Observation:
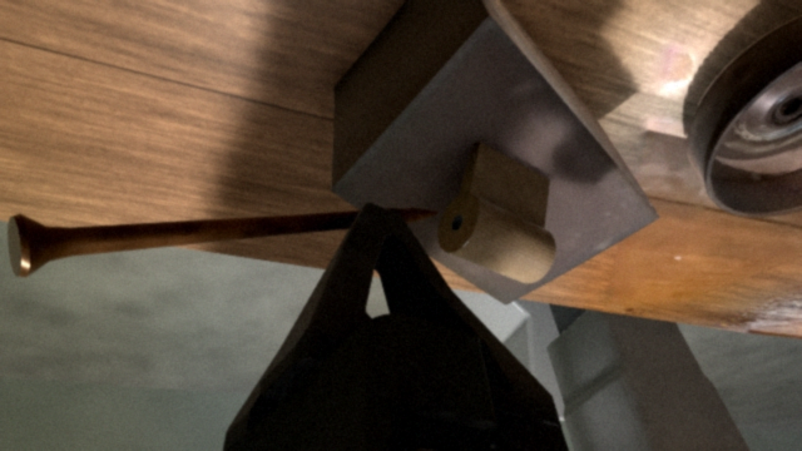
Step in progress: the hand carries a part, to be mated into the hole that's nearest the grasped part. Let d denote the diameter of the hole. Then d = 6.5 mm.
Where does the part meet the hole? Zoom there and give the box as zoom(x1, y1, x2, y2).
zoom(390, 160, 520, 290)
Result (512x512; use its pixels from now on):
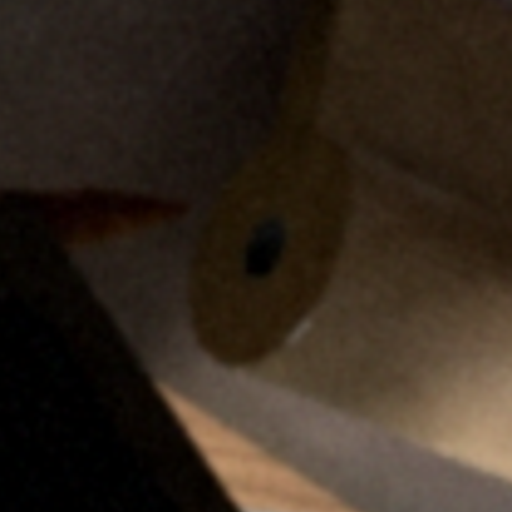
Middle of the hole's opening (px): [264, 247]
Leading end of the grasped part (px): [183, 208]
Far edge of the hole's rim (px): [248, 240]
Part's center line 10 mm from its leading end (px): [118, 213]
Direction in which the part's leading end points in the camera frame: [0.67, -0.07, 0.74]
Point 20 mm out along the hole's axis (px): [107, 178]
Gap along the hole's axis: 12 mm
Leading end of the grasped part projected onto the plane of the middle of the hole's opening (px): [278, 250]
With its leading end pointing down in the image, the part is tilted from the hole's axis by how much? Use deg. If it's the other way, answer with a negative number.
-17
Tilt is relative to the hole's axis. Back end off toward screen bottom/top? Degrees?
Toward screen bottom, 17°
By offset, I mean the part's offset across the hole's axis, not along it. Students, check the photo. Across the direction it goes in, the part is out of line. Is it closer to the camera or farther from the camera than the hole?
Closer
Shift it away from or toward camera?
Away
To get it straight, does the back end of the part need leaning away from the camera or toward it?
Away from the camera
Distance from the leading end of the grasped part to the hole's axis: 2 mm
